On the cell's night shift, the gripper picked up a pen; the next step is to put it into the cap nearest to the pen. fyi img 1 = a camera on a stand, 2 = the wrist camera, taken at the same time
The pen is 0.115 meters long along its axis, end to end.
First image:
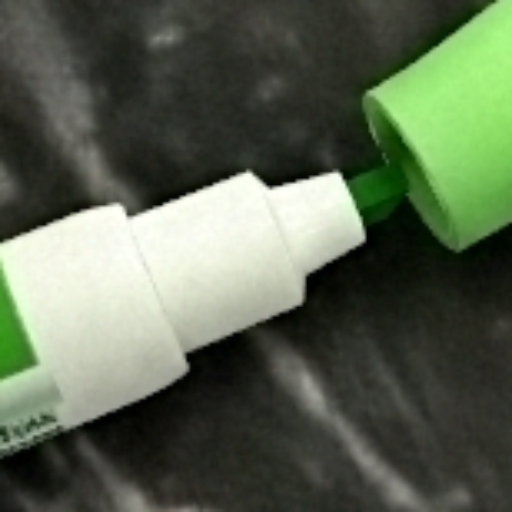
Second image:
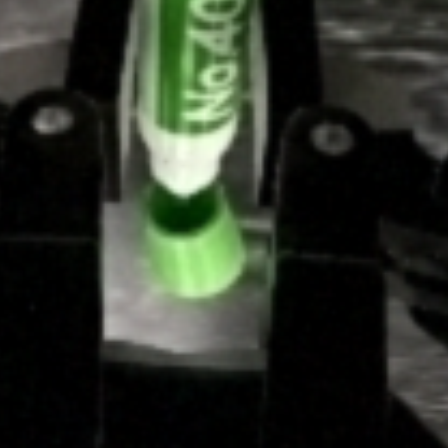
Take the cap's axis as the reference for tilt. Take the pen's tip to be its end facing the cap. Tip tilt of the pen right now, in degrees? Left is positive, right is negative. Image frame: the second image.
+8°

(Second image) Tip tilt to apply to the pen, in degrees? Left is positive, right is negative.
-8°

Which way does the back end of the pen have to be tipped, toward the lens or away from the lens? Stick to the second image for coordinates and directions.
Away from the lens

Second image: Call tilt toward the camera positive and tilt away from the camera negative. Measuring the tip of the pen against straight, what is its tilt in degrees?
-2°

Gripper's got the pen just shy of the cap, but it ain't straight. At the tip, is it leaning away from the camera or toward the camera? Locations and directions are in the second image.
Away
